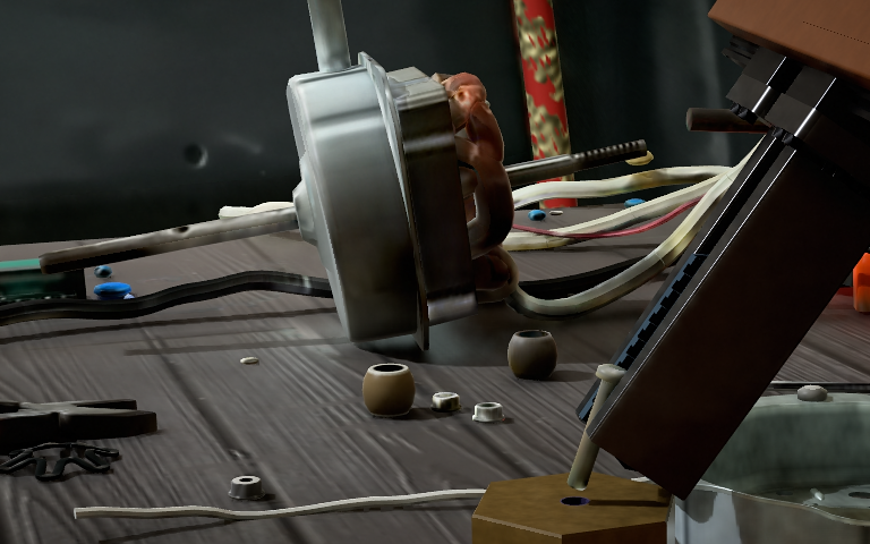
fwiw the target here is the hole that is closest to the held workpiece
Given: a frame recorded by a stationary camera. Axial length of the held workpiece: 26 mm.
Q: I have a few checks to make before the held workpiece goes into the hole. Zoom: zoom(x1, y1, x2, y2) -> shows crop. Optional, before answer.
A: zoom(460, 304, 700, 544)
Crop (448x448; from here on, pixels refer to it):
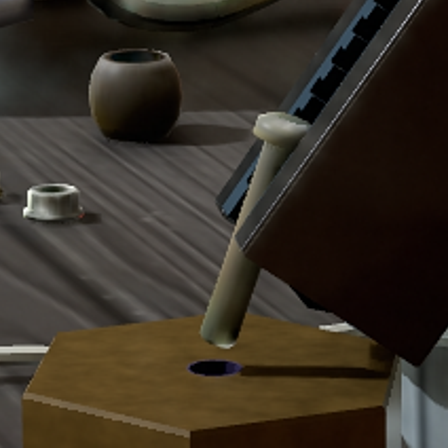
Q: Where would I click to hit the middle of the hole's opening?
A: (214, 368)
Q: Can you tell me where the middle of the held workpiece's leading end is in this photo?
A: (216, 342)
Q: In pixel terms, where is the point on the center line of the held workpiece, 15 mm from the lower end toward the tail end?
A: (259, 214)
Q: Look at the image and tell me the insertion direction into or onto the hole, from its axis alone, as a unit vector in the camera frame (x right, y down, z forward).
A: [0.02, 0.98, 0.19]
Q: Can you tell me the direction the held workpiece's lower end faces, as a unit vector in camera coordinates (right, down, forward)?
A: [-0.30, 0.94, 0.16]
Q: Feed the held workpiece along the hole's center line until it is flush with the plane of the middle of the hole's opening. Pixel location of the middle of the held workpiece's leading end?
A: (216, 369)
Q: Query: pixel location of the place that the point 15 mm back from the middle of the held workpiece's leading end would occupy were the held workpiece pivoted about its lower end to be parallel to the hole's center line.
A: (215, 208)
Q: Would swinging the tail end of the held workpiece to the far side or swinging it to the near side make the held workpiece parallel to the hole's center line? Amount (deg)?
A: 2.4° to the near side
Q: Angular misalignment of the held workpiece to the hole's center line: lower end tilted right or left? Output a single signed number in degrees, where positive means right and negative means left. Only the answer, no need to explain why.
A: -18.6
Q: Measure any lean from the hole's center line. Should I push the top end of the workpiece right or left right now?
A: Left
